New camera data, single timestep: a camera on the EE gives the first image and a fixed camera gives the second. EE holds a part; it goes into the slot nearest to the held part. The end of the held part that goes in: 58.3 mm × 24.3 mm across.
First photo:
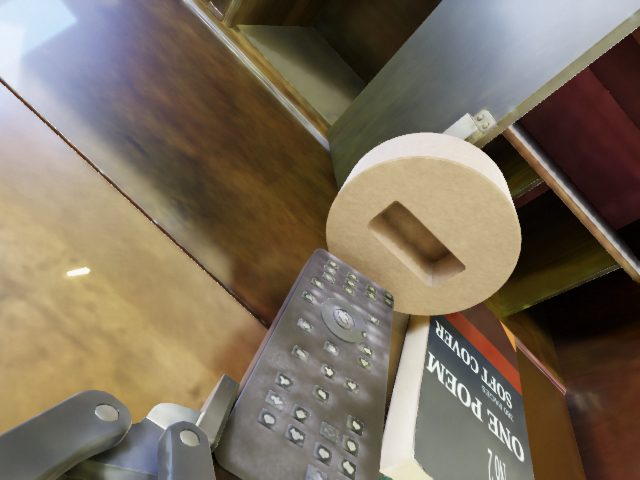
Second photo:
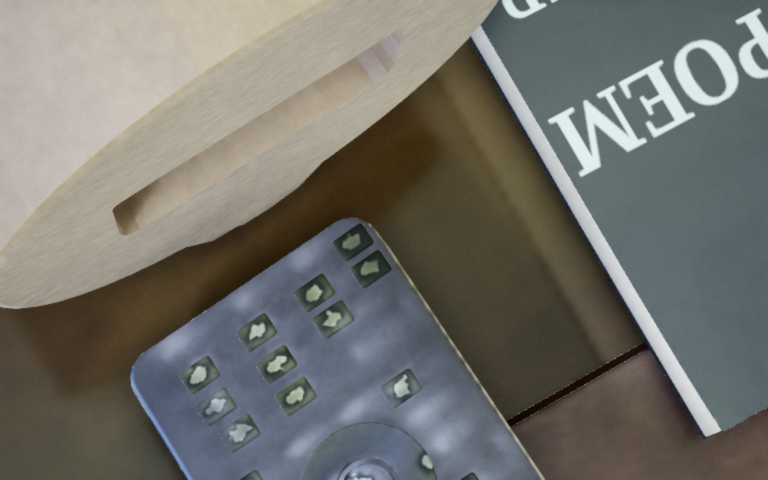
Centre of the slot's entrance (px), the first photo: (415, 246)
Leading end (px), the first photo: (347, 281)
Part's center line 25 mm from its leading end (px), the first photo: (340, 305)
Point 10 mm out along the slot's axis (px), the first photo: (413, 255)
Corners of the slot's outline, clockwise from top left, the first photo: (363, 225), (397, 198), (467, 268), (430, 289)
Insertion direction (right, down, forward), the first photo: [0.30, -0.53, 0.80]
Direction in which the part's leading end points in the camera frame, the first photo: [0.23, -0.44, 0.87]
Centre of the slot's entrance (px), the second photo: (259, 136)
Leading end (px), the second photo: (250, 296)
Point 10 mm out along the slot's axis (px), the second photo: (289, 179)
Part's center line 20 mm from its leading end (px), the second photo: (301, 375)
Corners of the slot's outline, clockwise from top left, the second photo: (111, 207), (404, 26), (392, 72), (121, 240)
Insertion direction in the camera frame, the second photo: [-0.55, -0.82, 0.14]
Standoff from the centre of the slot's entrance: 18 mm
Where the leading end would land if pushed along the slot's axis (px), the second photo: (202, 223)
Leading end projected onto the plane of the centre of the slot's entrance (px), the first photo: (353, 265)
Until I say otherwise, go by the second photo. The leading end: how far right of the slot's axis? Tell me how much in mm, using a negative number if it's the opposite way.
-19
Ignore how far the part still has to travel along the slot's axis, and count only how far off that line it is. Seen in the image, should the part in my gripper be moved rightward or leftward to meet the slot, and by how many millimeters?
Rightward, 19 mm
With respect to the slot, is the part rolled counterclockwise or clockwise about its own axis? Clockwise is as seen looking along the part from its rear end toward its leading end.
Counterclockwise
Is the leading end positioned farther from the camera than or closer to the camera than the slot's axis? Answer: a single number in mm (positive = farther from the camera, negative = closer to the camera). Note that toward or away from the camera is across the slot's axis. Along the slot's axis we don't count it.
+40
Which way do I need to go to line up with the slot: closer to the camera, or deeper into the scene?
Closer to the camera.
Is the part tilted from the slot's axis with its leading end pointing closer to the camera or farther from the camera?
Farther
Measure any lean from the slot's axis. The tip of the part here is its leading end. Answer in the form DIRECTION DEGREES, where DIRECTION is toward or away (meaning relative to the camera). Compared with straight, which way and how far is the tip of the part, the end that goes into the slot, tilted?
away 7
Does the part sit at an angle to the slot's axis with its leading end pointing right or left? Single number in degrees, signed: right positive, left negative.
0
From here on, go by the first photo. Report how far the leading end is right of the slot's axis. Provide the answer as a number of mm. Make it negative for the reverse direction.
-35
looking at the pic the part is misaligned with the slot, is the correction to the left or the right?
to the right
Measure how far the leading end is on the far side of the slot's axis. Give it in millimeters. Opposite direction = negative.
+27
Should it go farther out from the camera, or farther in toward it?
Farther in toward the camera, 27 mm.
